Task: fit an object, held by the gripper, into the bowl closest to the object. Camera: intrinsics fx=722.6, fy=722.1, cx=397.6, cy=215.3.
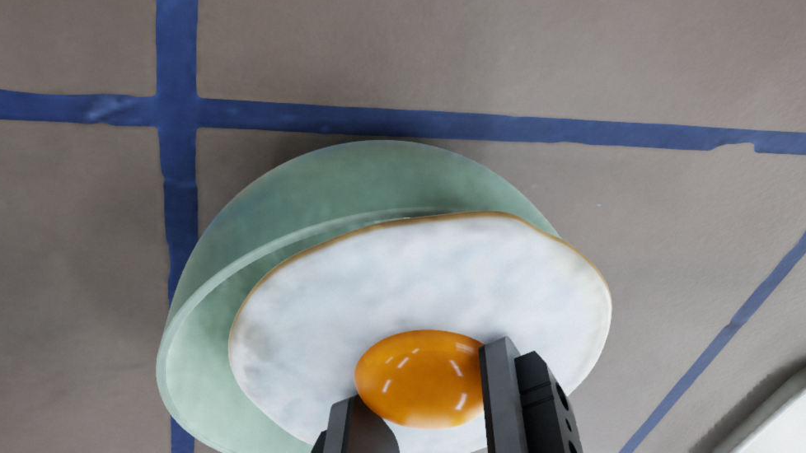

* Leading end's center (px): (427, 347)
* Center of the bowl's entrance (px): (385, 366)
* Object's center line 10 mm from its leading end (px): (432, 380)
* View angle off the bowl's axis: 57.6°
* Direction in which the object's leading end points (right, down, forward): [-0.08, -0.67, 0.73]
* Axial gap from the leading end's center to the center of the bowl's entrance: 8.3 mm
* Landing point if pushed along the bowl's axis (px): (421, 320)

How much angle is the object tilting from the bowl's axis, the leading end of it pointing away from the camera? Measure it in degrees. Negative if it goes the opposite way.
3.6

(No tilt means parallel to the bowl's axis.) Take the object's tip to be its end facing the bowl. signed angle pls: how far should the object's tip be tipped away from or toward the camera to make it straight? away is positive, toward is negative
-3.6°

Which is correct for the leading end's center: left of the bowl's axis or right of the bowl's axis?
Right

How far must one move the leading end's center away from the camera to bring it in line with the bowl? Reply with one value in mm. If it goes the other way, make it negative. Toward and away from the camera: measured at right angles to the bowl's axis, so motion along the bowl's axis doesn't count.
17.3

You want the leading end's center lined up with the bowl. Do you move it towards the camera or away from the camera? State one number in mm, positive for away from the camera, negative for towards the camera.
17.3

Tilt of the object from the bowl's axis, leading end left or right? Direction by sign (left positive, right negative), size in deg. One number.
-5.0

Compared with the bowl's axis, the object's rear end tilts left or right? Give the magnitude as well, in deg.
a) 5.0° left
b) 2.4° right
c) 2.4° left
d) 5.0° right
a
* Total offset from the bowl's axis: 21.0 mm
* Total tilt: 6.2°
